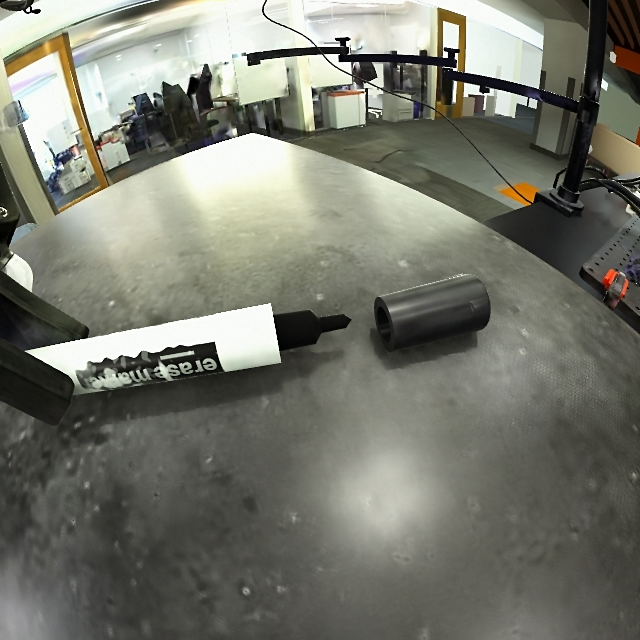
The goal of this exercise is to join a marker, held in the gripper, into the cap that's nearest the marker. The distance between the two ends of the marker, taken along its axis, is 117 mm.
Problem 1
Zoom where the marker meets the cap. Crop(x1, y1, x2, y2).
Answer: crop(230, 210, 420, 400)
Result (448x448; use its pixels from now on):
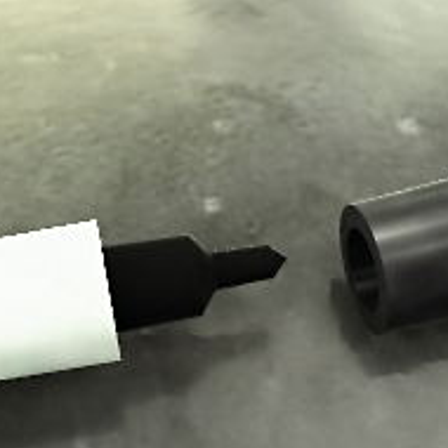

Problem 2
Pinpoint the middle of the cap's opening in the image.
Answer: (362, 270)

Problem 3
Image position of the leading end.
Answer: (286, 258)

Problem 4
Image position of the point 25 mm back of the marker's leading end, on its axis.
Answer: (73, 296)

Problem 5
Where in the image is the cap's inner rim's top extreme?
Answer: (352, 227)

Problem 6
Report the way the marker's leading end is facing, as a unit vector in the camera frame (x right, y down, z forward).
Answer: [0.97, -0.17, 0.15]

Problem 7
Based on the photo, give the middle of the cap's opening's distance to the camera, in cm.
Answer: 9.0 cm

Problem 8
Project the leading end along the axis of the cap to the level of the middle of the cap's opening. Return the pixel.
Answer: (358, 241)

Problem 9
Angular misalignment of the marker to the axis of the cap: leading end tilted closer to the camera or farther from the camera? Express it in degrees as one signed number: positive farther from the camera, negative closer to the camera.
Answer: 3.1

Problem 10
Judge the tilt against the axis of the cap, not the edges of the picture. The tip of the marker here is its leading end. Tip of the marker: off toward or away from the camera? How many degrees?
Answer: Away, 3.1°

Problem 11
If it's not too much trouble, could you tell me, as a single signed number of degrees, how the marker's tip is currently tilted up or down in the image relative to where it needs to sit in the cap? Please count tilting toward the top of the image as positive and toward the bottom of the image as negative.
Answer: -2.7°

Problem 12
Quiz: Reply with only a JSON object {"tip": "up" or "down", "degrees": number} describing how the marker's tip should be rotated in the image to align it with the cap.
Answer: {"tip": "up", "degrees": 2.7}

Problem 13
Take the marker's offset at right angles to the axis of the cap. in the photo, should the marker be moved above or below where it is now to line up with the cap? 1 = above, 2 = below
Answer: 2

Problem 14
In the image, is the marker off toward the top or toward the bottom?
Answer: Top
